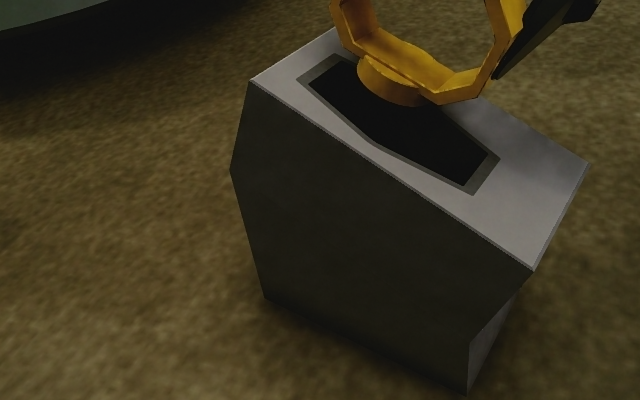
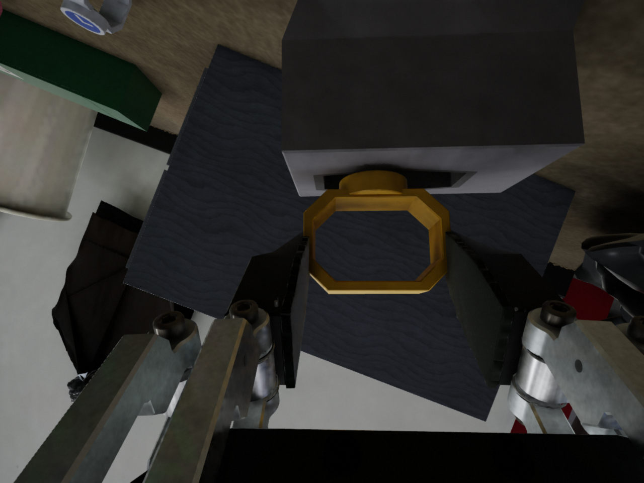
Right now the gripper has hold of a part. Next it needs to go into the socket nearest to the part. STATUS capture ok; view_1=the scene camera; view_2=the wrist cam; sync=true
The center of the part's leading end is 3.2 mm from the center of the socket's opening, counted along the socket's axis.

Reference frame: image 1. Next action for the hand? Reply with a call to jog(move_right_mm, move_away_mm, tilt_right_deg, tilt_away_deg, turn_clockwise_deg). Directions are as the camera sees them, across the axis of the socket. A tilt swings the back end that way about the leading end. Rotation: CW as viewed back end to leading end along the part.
jog(5.2, -11.7, 0, -4, 0)
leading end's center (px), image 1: [395, 81]
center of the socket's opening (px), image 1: [398, 119]
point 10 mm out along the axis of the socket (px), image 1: [411, 91]
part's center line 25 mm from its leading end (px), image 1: [430, 4]
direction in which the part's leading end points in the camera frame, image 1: [-0.29, 0.69, 0.67]
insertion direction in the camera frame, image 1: [-0.26, 0.64, 0.72]
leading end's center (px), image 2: [372, 182]
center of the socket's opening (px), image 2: [390, 181]
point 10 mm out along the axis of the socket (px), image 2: [391, 207]
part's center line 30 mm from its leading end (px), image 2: [374, 266]
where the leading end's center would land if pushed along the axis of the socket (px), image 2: [372, 174]
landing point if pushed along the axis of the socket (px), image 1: [391, 90]
